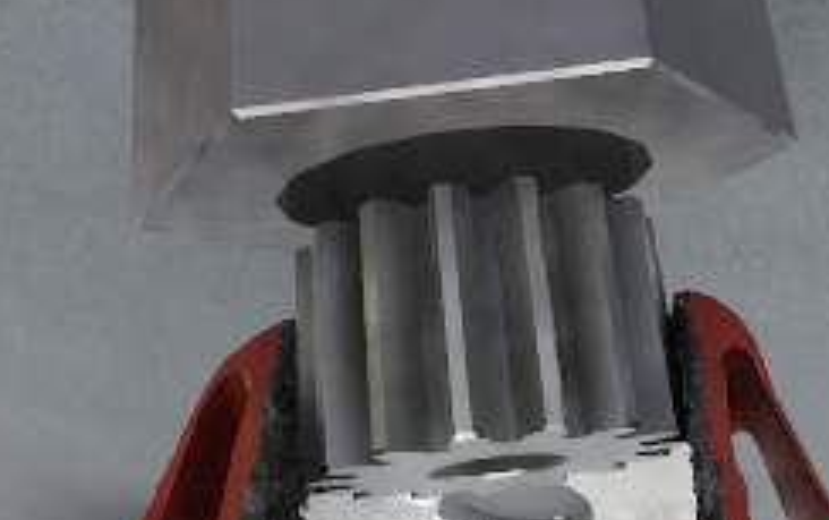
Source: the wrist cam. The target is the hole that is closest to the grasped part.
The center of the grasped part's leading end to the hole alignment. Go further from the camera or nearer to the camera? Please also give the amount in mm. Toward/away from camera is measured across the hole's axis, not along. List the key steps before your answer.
Leading end at (474, 239), hole at (466, 187)
Gap along the axis ≈ 4.5 mm
Pushed straight in, it lands at (470, 202)
Its miss has a component of 15.3 px further from the camera
Scale that way ≈ 2.25 px/mm
Offset = 15.3 / 2.25 = 6.8 mm
Answer: 6.8 mm nearer
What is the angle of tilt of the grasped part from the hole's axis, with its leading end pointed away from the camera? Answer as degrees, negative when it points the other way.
+4
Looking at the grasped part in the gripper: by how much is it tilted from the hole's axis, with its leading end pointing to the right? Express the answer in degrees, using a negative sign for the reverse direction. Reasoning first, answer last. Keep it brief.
Leading end at (474, 239)
20 mm back along its center line: (492, 415)
If it were straight, that would be at (493, 417)
The difference has a component of 1.0 px to the left
At about 8.93 px/mm, that's 1.0 / 8.93 = 0.1 mm
Its tail end leans asin(0.1 / 20) = 0° that way
Answer: 0
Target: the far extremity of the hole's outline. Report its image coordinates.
(471, 232)
